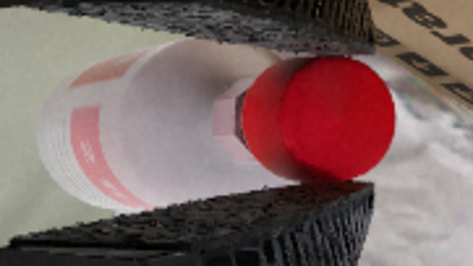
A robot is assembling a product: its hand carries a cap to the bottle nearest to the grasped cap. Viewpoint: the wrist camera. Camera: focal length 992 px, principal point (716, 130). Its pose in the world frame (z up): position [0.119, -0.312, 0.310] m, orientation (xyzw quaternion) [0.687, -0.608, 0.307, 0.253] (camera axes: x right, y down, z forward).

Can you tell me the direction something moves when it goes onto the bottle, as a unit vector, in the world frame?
[0.00, 0.00, -1.00]
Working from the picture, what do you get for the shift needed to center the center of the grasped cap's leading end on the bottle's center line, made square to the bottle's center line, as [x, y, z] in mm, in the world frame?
[1.1, -3.1, 0.0]
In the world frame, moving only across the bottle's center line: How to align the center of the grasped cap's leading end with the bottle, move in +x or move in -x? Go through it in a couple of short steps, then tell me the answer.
Move down in the image ≈ -0.5 mm, along [-0.98, -0.22, 0.00]
Move away from the camera ≈ 3.2 mm, along [0.22, -0.98, 0.00]
x: -0.5 × -0.98 + 3.2 × 0.22 = 1.2 mm
Answer: +x
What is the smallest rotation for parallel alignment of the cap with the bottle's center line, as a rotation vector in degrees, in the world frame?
[-4, 0, 0]
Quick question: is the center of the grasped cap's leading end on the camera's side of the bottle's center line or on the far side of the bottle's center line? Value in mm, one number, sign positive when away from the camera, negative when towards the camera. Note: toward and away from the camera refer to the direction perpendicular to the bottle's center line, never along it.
-3.2
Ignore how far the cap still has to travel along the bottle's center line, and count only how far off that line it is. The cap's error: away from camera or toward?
Toward the camera.
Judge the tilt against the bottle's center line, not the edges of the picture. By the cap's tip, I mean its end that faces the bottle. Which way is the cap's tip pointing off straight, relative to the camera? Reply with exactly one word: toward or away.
toward
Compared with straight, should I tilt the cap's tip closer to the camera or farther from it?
Farther from the camera.
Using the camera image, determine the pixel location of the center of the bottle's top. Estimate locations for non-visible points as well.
(279, 118)
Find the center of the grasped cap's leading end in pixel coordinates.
(300, 119)
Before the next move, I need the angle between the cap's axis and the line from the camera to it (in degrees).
28
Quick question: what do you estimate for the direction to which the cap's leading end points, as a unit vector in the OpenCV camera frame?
[-0.77, 0.01, 0.63]
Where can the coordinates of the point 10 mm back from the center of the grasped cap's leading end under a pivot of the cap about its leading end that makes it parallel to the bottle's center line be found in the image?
(324, 117)
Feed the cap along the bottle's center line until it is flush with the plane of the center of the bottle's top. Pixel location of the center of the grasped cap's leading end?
(263, 122)
